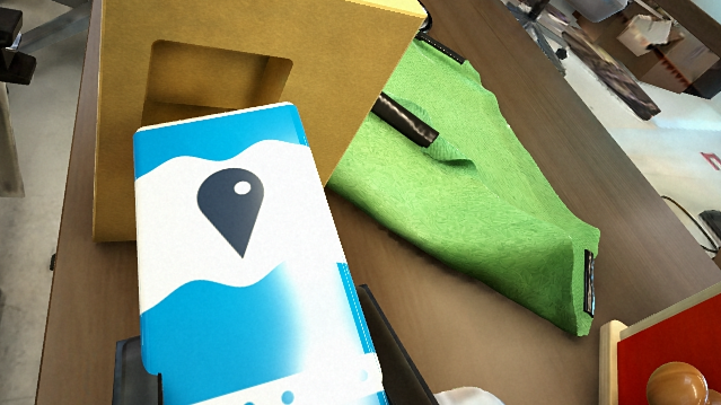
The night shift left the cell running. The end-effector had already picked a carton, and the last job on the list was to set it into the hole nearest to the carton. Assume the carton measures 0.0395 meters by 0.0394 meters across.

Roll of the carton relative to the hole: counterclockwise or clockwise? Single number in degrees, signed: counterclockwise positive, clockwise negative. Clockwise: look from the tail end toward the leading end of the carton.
22
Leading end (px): (228, 159)
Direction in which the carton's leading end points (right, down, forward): [-0.28, -0.77, 0.58]
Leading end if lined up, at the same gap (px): (226, 162)
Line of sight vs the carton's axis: 51°

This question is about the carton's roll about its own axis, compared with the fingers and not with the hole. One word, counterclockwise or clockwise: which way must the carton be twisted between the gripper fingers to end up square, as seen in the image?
clockwise

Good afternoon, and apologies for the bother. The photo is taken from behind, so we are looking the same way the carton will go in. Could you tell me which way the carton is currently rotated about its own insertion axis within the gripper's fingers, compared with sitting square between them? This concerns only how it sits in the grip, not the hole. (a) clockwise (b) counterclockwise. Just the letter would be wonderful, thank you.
b

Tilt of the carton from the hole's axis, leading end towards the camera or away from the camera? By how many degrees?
0°

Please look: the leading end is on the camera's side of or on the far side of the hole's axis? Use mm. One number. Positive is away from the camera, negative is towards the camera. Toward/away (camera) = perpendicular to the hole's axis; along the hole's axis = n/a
-1.6

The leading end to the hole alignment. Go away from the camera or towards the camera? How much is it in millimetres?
1.6 mm away
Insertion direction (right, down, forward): [-0.28, -0.77, 0.57]

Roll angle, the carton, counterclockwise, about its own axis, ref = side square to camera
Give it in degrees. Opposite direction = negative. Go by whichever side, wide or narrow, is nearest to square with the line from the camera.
3
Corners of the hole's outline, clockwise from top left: (152, 38), (295, 59), (259, 147), (138, 141)
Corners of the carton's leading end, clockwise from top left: (131, 125), (292, 95), (299, 183), (174, 211)
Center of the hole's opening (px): (215, 101)
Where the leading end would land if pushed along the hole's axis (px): (216, 97)
